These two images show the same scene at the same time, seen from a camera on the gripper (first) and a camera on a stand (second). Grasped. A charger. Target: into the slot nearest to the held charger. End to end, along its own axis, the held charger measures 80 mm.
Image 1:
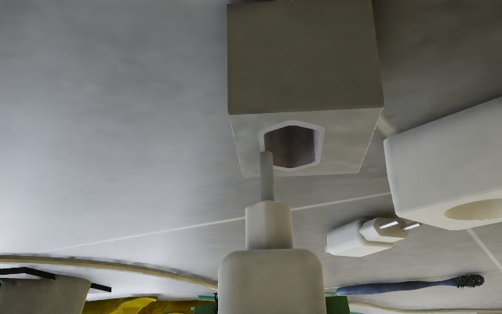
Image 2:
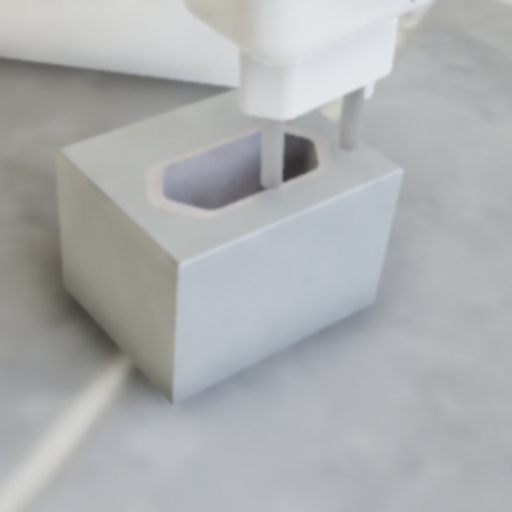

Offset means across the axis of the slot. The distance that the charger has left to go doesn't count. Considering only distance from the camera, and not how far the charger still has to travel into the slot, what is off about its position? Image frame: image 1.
It is too far from the camera
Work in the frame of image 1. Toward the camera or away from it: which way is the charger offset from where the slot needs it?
Away
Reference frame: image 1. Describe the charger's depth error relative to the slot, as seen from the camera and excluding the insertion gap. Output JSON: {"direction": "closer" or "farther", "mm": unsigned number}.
{"direction": "farther", "mm": 10.0}
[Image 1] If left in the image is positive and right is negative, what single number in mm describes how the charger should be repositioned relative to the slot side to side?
-7.7 mm
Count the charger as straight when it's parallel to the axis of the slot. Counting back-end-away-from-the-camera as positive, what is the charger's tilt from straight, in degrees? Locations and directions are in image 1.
-6 degrees
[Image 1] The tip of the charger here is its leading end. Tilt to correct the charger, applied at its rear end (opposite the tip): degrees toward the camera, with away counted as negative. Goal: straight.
-6°
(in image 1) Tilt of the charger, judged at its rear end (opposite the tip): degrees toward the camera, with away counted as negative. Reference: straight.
6°
